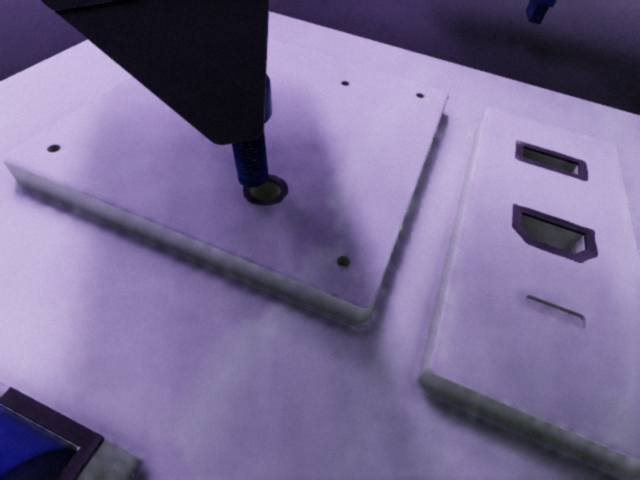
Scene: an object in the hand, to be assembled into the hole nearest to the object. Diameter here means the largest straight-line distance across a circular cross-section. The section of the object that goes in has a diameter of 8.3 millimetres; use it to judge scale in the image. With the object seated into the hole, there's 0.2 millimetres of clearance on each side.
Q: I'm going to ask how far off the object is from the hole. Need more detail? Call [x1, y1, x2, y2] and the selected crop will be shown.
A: [200, 140, 300, 240]
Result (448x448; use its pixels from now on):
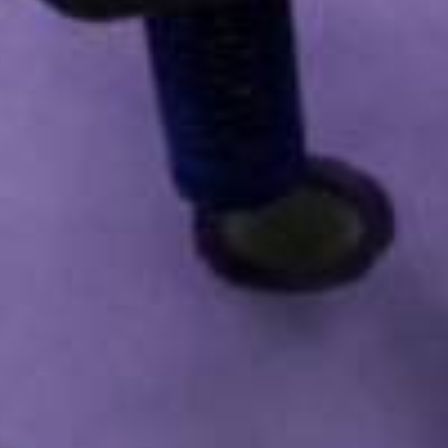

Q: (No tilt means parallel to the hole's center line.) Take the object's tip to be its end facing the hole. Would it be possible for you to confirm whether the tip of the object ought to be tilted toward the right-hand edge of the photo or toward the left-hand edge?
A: It ought to be tilted toward the left-hand edge.
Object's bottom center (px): [239, 168]
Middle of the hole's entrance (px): [293, 220]
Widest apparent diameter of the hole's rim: 140 px
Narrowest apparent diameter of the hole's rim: 96 px
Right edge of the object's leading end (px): [308, 164]
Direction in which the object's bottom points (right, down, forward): [-0.04, 0.60, 0.80]
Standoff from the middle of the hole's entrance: 4.3 mm
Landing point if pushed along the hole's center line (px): [242, 219]
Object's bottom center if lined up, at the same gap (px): [292, 169]
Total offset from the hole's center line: 3.2 mm
